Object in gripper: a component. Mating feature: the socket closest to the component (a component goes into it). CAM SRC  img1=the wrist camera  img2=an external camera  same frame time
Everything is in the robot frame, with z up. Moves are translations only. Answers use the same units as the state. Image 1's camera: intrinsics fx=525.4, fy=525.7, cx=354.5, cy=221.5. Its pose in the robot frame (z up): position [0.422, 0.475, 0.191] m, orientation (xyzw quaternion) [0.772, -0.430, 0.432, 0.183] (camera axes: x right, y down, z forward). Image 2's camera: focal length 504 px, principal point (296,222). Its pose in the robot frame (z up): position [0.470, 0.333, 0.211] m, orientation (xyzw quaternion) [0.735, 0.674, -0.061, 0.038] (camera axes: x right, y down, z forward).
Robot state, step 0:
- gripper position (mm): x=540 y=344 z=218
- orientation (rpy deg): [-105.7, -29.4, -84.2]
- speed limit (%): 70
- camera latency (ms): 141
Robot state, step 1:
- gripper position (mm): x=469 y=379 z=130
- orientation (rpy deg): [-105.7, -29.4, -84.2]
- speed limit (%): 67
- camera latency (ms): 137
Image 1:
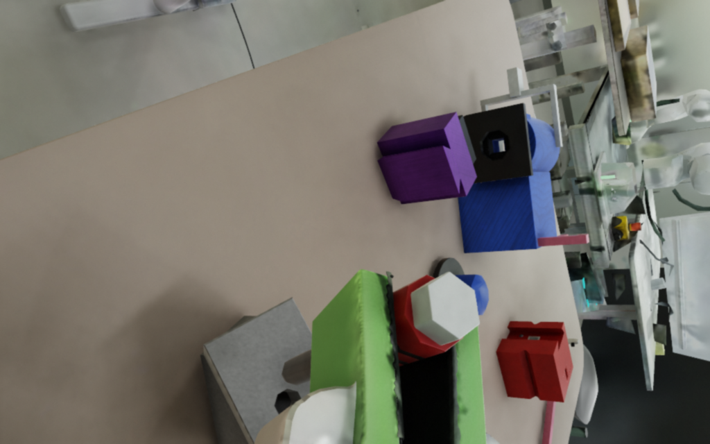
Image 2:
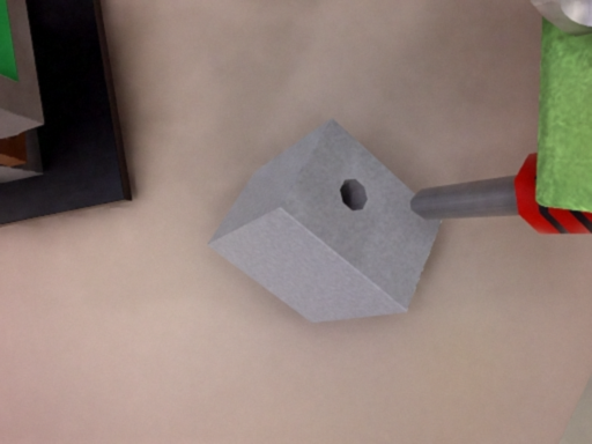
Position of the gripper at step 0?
x=540 y=344 z=218
